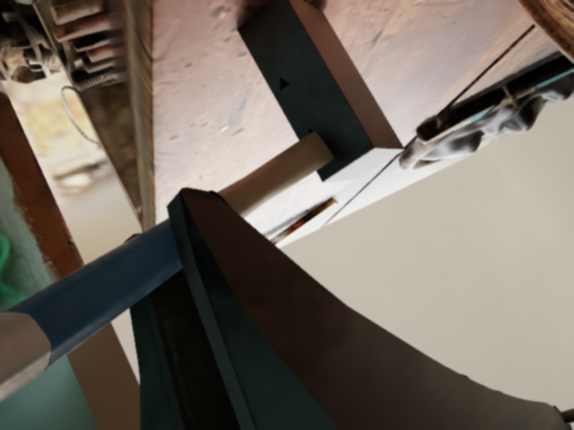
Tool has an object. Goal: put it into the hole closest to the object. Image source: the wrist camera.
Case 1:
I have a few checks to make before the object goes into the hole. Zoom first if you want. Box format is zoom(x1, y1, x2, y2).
zoom(250, 110, 380, 240)
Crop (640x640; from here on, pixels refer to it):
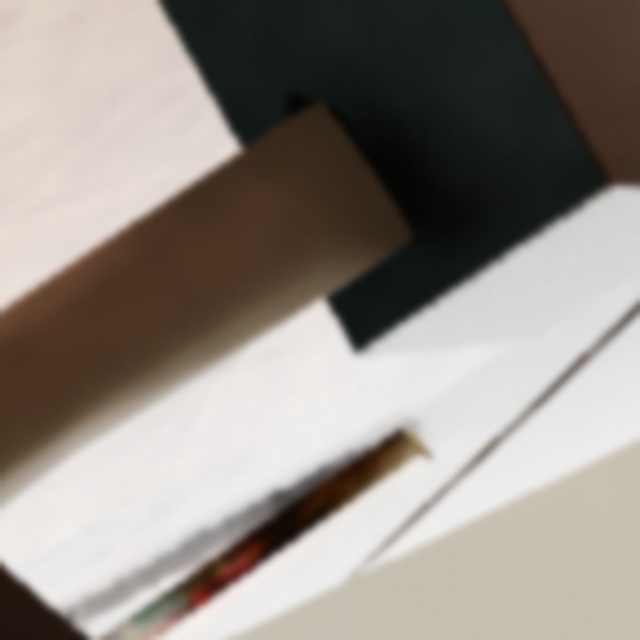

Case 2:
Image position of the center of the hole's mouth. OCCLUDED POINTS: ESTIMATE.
(328, 162)

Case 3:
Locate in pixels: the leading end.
(366, 169)

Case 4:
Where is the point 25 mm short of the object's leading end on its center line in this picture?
(270, 232)

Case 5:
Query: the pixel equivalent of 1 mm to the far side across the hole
11.1

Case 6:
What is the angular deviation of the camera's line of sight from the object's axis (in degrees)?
19 deg

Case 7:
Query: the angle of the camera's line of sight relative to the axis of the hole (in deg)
25 deg

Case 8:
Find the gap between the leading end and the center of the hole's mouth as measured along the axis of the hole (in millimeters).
1.8 mm

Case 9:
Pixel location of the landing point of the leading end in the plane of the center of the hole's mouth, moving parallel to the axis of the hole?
(376, 169)

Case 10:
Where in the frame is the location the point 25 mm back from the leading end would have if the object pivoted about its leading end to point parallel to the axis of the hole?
(221, 161)

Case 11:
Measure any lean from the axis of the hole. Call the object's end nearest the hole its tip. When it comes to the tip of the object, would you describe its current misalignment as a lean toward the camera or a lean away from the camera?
Away

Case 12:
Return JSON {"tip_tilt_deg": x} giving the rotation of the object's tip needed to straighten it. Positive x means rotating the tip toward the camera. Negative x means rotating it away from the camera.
{"tip_tilt_deg": 9}

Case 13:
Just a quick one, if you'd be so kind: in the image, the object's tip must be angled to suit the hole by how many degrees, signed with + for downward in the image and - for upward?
+11°

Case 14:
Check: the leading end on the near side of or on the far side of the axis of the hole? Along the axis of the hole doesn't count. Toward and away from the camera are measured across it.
near side

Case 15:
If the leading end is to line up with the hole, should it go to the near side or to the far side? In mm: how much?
far side, 4.2 mm

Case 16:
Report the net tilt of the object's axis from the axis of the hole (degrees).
14 deg
